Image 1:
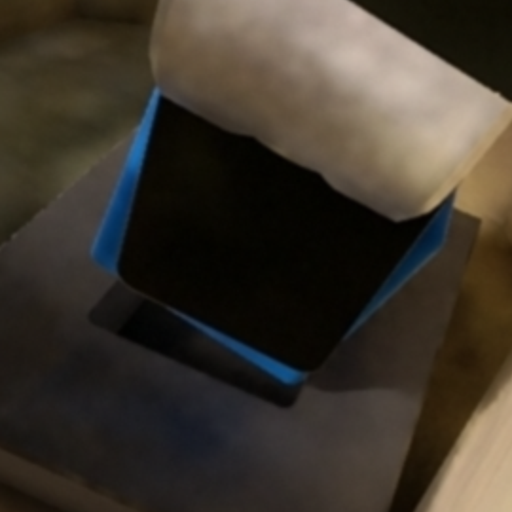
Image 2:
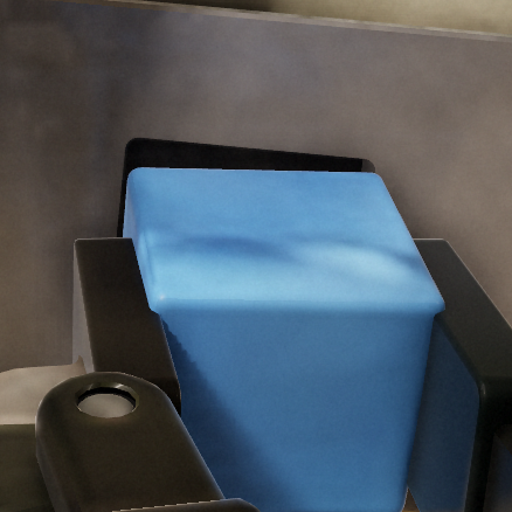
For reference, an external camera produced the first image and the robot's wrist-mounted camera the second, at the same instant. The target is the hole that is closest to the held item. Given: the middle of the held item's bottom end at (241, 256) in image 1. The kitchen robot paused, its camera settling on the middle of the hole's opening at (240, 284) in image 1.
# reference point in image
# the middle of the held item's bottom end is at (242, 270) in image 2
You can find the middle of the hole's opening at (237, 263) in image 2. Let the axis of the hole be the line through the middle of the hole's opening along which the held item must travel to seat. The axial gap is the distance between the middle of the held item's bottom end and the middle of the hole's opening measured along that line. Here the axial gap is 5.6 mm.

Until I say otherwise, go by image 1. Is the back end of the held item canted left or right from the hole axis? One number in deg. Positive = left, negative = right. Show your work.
Leading end at (241, 256)
10 mm back along its center line: (275, 207)
If it were straight, that would be at (248, 199)
The difference has a component of 28.0 px right
At about 8.42 px/mm, that's 28.0 / 8.42 = 3.3 mm
Its back end leans asin(3.3 / 10) = 19° that way, so its leading end points left
Answer: -19

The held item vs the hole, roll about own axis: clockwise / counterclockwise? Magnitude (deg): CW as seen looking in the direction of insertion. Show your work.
Across its leading end, its midline runs from (149, 194) to (326, 313)
Matched to the hole, that would run from (151, 191) to (325, 316)
So it's rolled about 2° counterclockwise
Answer: counterclockwise, 2°
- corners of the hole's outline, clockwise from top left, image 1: (201, 185), (367, 256), (290, 411), (82, 319)
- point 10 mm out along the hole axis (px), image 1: (246, 234)
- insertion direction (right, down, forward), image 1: [-0.22, 0.60, 0.77]
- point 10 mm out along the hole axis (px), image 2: (243, 280)
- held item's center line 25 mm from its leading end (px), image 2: (278, 391)
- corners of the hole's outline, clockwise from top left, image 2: (126, 136), (377, 160), (346, 388), (103, 363)
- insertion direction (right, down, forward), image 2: [0.06, -0.20, 0.98]
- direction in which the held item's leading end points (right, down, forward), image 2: [-0.04, -0.50, 0.86]
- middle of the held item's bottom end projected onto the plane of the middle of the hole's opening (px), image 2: (238, 261)
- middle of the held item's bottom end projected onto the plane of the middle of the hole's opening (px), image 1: (238, 283)

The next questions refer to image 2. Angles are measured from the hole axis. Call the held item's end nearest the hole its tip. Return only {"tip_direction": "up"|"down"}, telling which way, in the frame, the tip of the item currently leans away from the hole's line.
{"tip_direction": "up"}

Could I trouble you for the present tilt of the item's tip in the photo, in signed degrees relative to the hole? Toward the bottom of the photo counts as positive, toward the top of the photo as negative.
-19°
